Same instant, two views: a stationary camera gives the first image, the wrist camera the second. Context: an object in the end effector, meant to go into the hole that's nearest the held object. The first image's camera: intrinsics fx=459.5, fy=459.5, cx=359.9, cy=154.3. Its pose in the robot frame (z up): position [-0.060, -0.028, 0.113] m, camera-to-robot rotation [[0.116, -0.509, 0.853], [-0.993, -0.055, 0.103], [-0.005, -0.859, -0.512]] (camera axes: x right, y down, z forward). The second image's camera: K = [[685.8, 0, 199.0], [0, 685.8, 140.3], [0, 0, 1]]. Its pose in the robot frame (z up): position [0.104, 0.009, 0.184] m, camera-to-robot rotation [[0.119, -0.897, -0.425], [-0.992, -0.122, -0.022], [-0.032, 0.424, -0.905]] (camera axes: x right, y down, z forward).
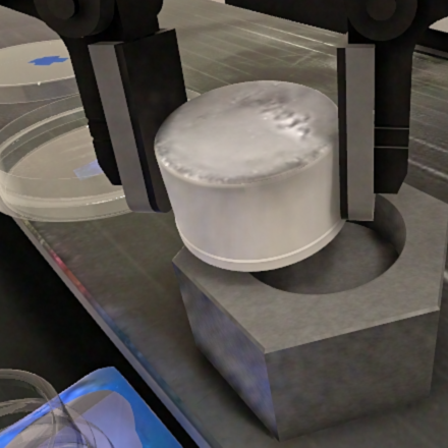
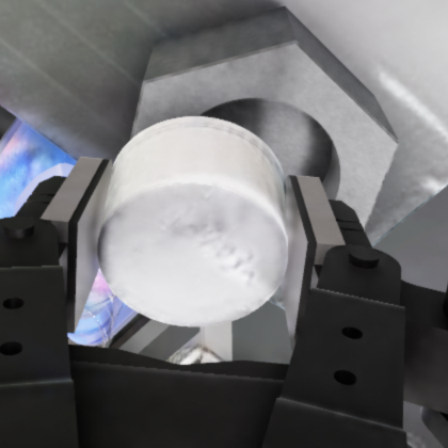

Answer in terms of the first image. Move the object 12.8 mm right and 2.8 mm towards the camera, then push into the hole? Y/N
No. Swing the object's back end 7 degrees away from the camera, pivoting on its leading end. Then make that move, and slide it straight in.
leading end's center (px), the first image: (266, 203)
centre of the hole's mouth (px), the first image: (322, 229)
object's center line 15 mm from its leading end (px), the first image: (257, 154)
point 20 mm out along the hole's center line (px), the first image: (317, 161)
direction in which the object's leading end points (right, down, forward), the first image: [0.01, 0.79, 0.61]
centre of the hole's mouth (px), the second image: (252, 179)
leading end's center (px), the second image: (197, 192)
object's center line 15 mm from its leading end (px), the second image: (194, 234)
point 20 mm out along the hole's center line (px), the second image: (256, 223)
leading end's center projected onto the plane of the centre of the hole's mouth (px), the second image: (198, 176)
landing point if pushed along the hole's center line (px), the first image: (269, 228)
